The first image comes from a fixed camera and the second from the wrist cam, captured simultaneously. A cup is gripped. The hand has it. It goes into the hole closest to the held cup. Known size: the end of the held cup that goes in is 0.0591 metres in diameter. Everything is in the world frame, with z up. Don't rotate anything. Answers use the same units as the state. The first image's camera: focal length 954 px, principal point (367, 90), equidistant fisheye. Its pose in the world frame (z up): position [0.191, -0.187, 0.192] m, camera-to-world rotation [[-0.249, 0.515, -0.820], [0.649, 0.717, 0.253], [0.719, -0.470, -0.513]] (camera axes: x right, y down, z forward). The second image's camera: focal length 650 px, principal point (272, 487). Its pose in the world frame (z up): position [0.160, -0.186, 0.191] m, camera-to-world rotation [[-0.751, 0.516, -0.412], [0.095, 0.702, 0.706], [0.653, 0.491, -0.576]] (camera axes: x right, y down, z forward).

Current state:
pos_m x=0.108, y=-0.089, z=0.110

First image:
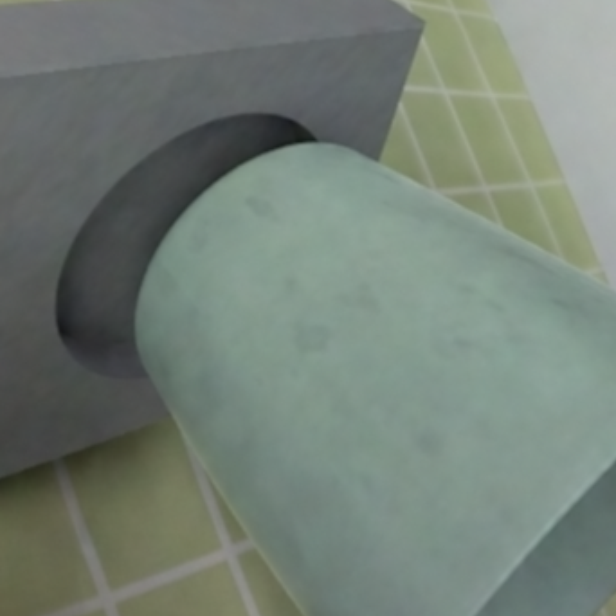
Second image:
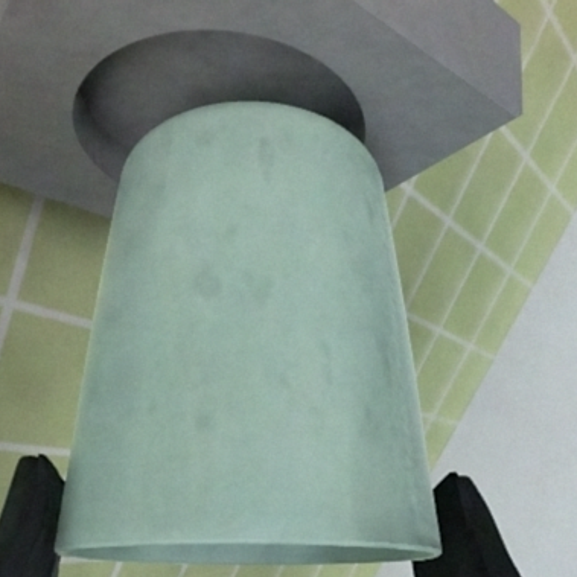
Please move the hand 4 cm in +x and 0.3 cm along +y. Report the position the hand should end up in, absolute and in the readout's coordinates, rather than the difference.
x=0.148, y=-0.086, z=0.110
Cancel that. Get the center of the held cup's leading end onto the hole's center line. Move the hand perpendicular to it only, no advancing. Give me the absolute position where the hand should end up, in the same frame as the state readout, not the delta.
x=0.115, y=-0.094, z=0.109
